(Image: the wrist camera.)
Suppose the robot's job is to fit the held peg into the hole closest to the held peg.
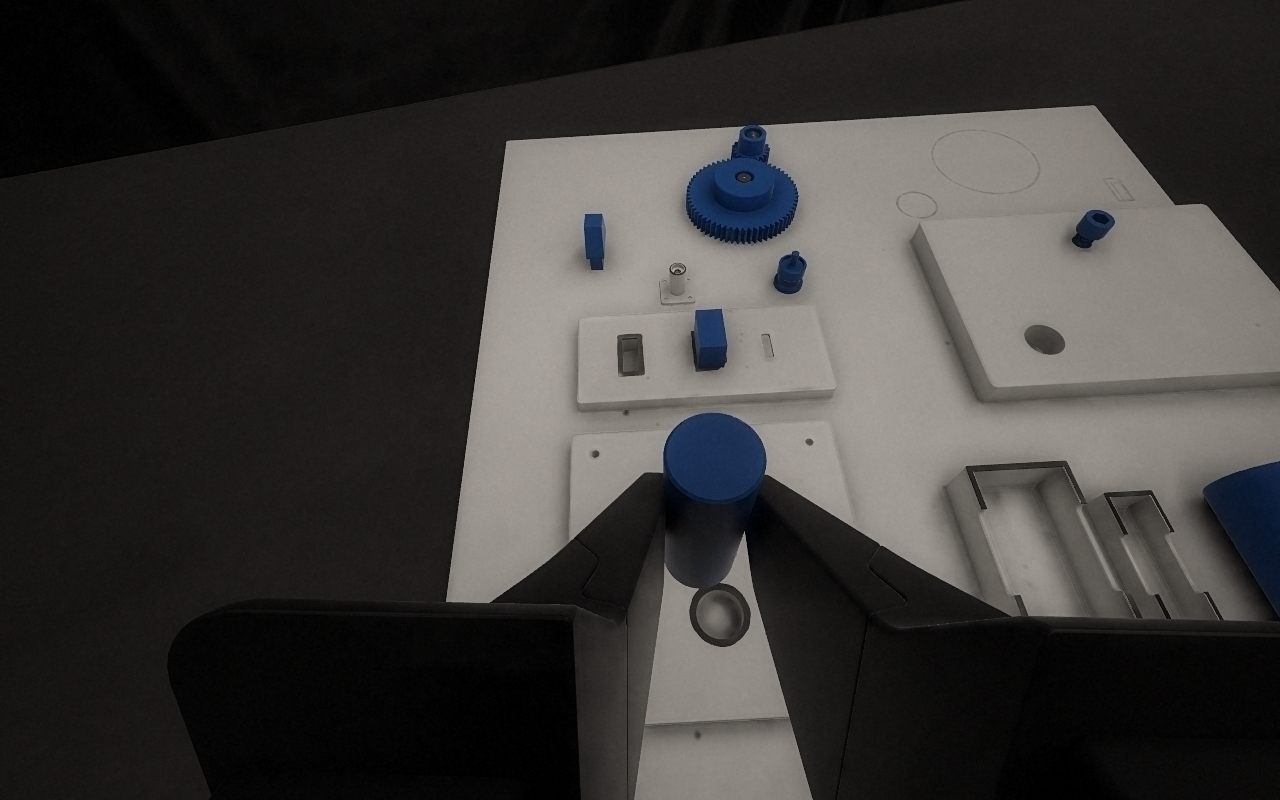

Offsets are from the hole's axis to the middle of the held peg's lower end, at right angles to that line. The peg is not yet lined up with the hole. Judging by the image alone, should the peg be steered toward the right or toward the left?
Toward the right
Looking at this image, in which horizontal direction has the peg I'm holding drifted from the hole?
To the left.
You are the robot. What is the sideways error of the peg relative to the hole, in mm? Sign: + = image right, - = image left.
-12 mm
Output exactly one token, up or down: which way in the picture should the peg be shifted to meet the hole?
up
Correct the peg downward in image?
No
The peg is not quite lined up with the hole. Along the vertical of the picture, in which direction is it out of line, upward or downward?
Downward
